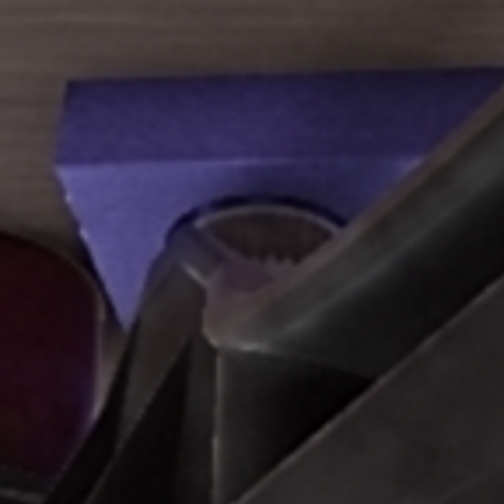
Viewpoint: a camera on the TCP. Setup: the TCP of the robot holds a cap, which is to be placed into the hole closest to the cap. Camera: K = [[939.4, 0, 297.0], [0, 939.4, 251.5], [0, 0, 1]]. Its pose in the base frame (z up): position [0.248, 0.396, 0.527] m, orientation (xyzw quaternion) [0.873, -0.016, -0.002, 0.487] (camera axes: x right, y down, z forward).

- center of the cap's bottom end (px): [261, 268]
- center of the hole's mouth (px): [261, 249]
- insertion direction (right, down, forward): [-0.01, -0.85, 0.53]
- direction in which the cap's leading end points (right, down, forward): [-0.04, -0.77, 0.64]
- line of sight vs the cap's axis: 51 degrees
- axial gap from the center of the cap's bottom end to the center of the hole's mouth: 3.9 mm
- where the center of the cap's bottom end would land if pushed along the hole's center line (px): [261, 247]

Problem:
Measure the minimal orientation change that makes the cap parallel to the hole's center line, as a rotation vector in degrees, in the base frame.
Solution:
[8, -2, 0]

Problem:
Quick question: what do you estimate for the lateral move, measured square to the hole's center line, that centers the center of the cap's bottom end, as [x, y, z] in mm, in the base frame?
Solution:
[0.0, -0.6, 0.0]

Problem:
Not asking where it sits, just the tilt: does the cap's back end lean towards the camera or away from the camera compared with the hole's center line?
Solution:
towards

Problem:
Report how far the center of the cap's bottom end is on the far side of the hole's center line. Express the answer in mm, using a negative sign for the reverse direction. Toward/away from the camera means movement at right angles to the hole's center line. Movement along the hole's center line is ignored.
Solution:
-0.6
